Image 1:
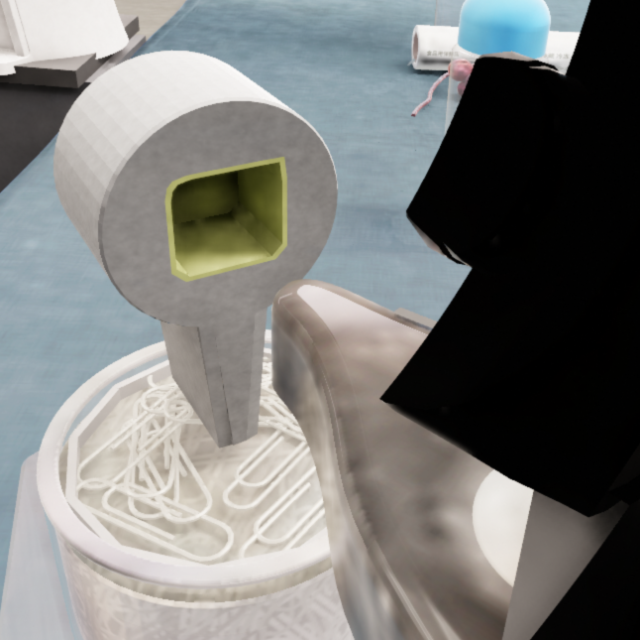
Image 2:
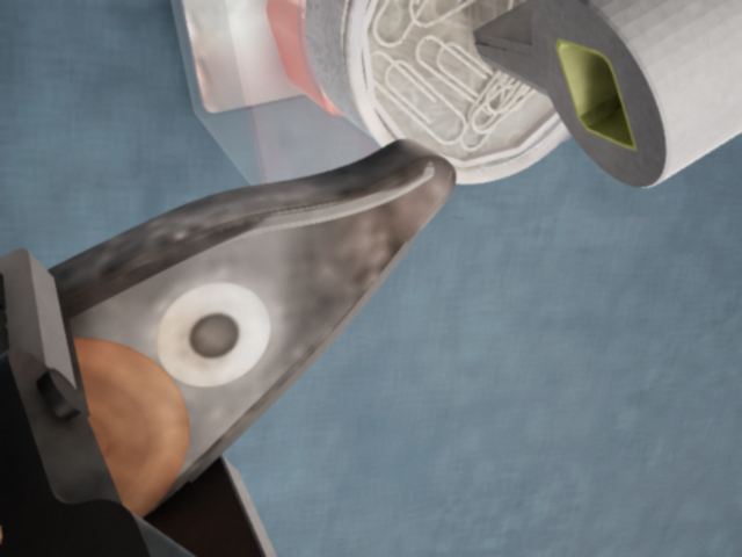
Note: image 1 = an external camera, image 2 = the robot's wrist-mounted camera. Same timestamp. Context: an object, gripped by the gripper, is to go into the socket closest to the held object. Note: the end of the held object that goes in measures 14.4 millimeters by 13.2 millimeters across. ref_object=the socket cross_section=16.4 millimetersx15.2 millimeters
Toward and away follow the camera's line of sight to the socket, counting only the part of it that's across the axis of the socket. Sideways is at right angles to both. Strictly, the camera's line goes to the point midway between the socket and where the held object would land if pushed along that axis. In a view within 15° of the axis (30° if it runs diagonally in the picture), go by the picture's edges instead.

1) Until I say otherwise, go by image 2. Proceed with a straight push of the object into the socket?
No. Tilt the object's back end 5 degrees up in the image, pivoting on its leading end. Shift the object 4 mm down in the image and 4 mm farther from the camera. Then push it straight in.
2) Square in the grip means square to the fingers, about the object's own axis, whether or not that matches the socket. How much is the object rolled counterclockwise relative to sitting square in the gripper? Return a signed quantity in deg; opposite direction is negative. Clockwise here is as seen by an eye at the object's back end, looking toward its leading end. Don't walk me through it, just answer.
0
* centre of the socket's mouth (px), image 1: (230, 220)
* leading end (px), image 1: (288, 325)
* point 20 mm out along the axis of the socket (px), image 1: (296, 288)
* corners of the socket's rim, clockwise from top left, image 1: (169, 182), (282, 161), (282, 253), (177, 279)
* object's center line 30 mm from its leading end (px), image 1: (467, 478)
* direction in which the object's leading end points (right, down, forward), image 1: [-0.65, -0.42, 0.63]
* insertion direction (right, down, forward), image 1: [-0.58, -0.47, 0.66]
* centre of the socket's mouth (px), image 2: (594, 94)
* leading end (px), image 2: (439, 156)
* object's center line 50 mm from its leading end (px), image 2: (172, 349)
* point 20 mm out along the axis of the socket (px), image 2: (492, 155)
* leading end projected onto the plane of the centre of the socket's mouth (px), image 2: (591, 66)
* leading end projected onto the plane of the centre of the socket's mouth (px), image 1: (191, 218)
